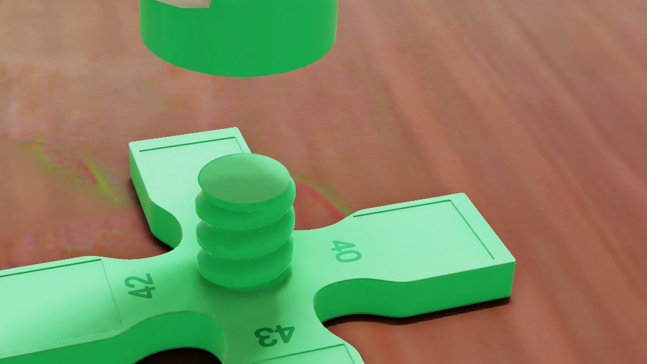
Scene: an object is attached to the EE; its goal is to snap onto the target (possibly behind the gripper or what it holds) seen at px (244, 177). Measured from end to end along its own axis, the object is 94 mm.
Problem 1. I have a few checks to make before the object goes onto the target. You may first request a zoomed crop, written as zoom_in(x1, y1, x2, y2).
zoom_in(110, 0, 430, 320)
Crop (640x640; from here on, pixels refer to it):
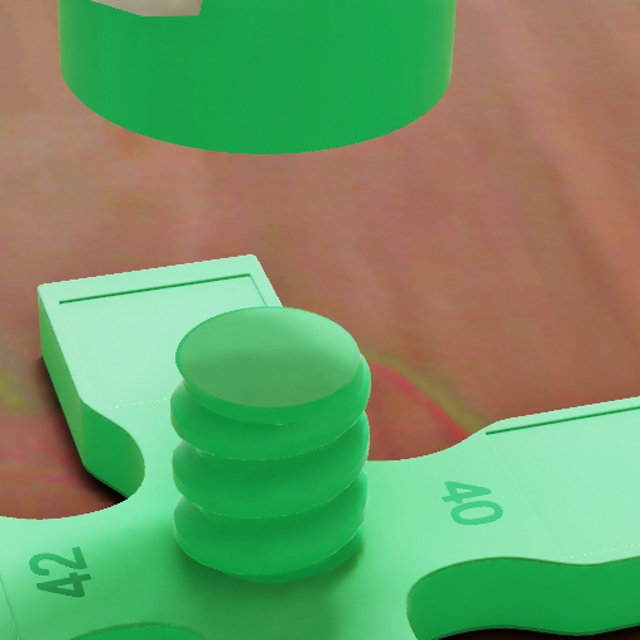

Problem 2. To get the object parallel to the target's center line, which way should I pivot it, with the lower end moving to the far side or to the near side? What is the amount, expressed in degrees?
0°

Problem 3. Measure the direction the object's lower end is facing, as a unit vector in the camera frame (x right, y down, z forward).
[-0.05, 0.83, 0.55]

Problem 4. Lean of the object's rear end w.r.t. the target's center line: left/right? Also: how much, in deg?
1° right

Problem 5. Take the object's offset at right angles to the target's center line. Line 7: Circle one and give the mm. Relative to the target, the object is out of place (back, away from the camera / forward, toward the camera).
Forward, toward the camera, 1.5 mm

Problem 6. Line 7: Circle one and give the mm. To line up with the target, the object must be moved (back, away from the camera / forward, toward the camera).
Back, away from the camera, 1.5 mm

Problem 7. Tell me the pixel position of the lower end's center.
(256, 59)

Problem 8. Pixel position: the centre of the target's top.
(269, 354)

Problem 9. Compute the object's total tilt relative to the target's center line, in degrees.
1
